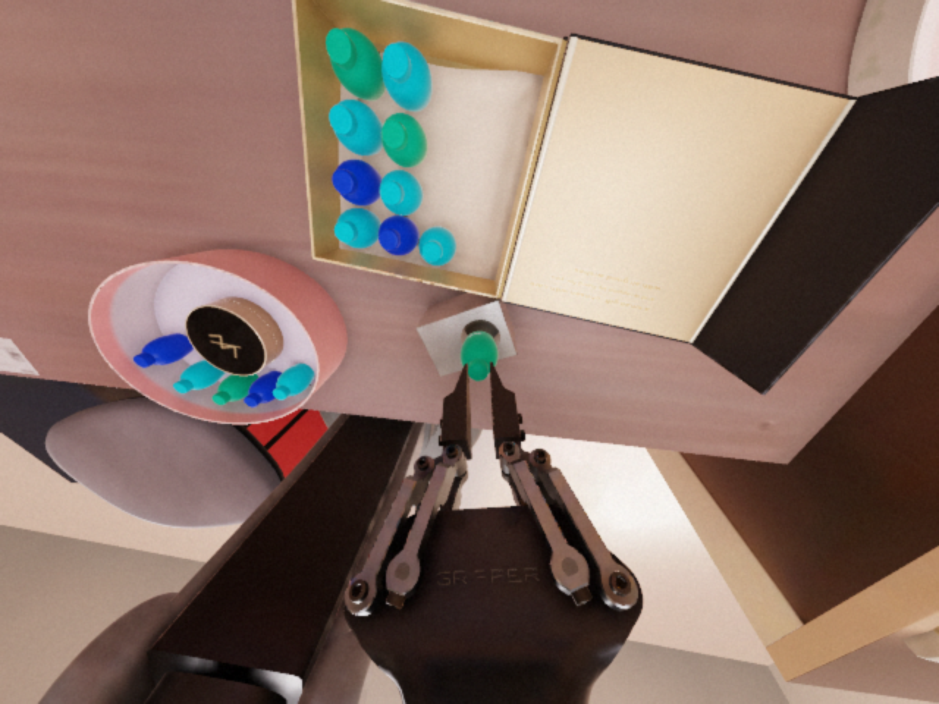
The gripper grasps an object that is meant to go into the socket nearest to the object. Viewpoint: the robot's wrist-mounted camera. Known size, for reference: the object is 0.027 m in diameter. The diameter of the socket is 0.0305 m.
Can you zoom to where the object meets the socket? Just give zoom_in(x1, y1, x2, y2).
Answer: zoom_in(410, 260, 560, 410)
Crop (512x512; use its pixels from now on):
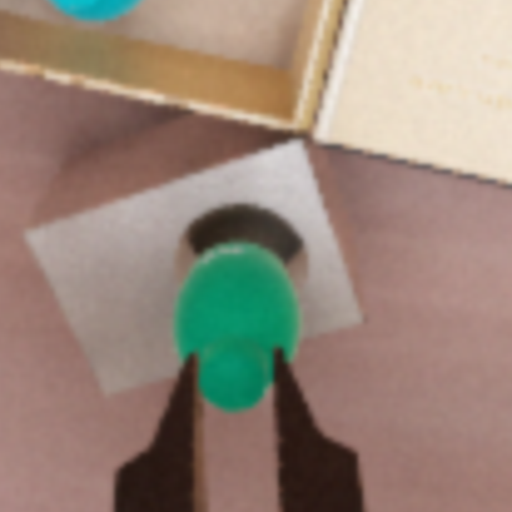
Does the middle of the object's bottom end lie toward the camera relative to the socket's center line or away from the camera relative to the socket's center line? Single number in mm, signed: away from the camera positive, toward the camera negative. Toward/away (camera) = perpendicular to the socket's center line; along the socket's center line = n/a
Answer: 4.1
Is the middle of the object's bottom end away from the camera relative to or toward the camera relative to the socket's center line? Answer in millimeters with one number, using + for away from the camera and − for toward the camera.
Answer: 4.1
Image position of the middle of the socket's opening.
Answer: [240, 266]
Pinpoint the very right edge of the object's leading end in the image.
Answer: [290, 291]
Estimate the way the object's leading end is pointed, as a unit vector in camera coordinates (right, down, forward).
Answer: [0.06, -0.47, 0.88]
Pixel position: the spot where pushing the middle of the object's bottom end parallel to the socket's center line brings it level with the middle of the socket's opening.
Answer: [239, 283]
